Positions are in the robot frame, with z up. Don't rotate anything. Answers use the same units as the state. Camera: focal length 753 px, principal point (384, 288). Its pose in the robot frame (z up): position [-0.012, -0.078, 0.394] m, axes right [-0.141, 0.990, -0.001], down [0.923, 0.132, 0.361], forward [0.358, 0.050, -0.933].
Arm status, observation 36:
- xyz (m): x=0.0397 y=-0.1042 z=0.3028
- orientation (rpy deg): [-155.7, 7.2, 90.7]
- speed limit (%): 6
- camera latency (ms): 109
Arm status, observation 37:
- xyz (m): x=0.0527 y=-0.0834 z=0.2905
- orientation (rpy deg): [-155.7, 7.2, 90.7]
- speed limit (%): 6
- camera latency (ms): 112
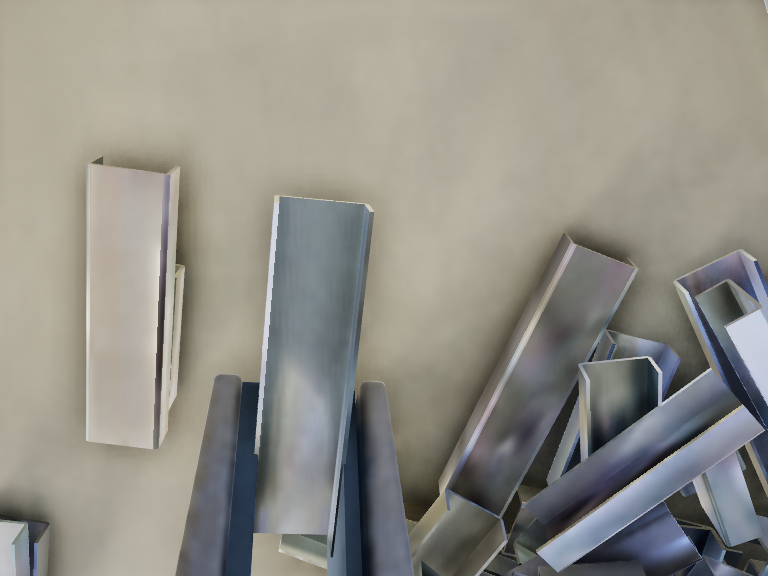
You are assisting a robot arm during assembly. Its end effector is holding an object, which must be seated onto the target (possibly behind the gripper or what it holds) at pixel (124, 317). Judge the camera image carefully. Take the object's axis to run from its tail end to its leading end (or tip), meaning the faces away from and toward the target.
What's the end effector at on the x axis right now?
0.0527
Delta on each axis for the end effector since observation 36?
x=0.0130 y=0.0208 z=-0.0123
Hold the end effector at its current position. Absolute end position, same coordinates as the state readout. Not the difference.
x=0.0527 y=-0.0834 z=0.2905
